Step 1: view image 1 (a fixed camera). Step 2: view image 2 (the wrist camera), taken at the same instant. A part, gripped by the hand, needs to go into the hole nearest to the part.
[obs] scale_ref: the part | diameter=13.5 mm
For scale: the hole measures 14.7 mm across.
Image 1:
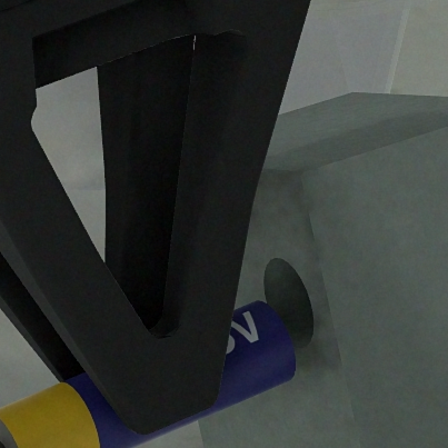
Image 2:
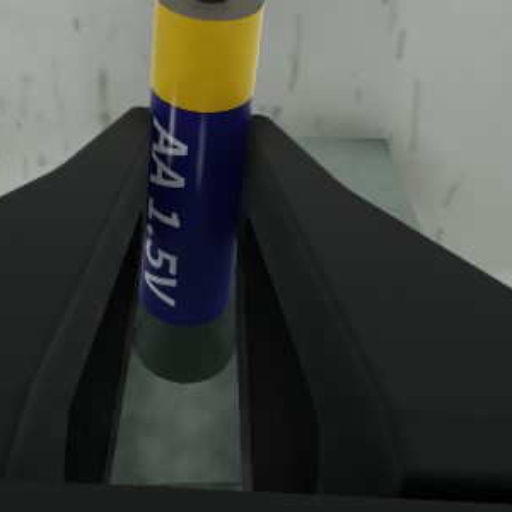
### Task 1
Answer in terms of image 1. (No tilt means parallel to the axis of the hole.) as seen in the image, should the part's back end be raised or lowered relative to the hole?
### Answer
it should be raised.
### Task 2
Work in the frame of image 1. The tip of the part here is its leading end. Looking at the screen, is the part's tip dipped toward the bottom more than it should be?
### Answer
No
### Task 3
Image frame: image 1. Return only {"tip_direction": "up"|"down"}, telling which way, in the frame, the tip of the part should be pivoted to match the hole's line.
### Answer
{"tip_direction": "down"}
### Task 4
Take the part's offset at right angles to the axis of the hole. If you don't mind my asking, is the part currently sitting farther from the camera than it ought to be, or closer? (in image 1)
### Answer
farther
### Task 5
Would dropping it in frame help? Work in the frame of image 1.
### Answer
No
